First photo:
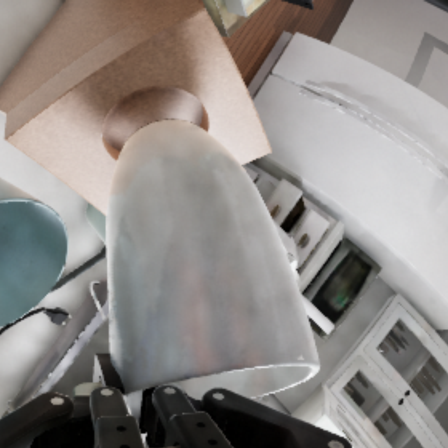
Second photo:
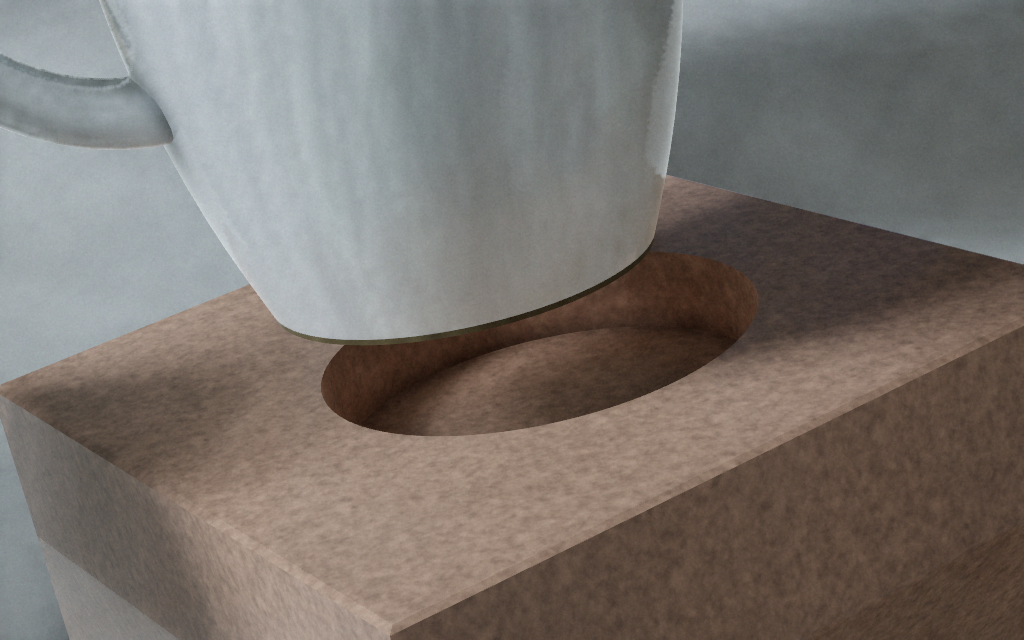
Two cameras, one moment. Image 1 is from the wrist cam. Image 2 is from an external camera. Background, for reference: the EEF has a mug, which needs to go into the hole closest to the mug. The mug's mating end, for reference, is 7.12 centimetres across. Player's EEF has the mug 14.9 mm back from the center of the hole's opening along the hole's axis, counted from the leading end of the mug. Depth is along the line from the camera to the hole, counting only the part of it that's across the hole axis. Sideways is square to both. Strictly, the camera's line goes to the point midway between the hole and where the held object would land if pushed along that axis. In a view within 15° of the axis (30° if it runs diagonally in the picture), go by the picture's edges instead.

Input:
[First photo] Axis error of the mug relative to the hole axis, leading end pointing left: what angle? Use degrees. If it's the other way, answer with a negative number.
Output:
-1

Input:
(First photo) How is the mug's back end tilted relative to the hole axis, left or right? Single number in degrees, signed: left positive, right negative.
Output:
1

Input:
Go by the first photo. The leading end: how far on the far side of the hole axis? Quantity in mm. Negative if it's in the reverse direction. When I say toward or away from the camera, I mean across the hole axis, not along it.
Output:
10

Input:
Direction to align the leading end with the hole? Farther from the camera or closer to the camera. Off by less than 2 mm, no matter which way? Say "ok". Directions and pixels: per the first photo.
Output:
closer

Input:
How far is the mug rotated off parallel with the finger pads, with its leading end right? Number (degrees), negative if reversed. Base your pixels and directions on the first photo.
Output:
-1

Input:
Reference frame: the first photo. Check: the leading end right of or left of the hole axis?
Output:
right

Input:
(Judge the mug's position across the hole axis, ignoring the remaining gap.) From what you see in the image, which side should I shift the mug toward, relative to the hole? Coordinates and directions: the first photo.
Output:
The left
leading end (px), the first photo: (167, 156)
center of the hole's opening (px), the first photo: (156, 132)
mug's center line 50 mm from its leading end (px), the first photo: (184, 216)
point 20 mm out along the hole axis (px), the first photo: (163, 151)
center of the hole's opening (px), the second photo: (538, 337)
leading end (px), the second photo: (464, 271)
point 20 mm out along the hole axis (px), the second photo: (512, 222)
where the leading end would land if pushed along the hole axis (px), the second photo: (485, 357)
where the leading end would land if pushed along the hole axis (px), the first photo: (162, 141)

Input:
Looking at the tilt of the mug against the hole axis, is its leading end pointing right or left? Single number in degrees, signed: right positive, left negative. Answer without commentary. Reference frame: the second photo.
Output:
0

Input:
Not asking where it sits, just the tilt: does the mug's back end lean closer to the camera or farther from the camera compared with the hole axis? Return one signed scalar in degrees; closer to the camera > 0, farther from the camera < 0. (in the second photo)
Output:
-1
